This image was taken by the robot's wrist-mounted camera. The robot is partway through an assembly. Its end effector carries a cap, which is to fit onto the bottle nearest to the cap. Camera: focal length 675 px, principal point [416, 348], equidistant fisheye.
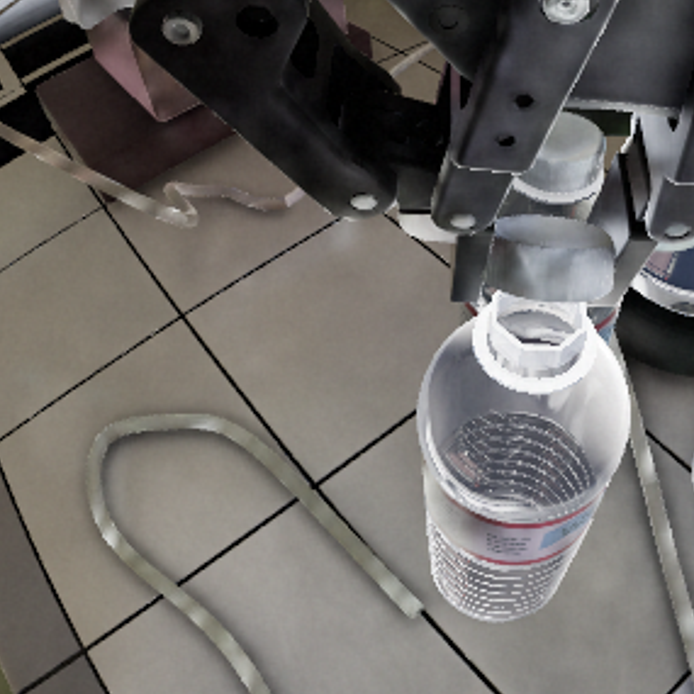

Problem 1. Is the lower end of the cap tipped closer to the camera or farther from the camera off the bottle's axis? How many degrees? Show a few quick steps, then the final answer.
If it were straight, the cap would be seen about 42° from end-on
It's seen about 71° from end-on
Its top leans 71 - 42 = 29° farther from the camera, so its lower end points closer to the camera
=> 29° closer

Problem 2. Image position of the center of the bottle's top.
[539, 311]

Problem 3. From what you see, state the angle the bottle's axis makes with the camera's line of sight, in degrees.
40

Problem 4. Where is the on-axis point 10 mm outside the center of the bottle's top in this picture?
[543, 283]

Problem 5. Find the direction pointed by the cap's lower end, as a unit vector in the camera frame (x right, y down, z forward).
[-0.02, 0.90, 0.43]

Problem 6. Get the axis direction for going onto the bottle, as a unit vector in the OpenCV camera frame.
[0.05, 0.59, 0.81]

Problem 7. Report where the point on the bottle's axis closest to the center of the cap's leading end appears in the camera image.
[544, 277]

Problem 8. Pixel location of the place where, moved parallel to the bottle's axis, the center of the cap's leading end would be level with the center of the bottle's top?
[541, 312]
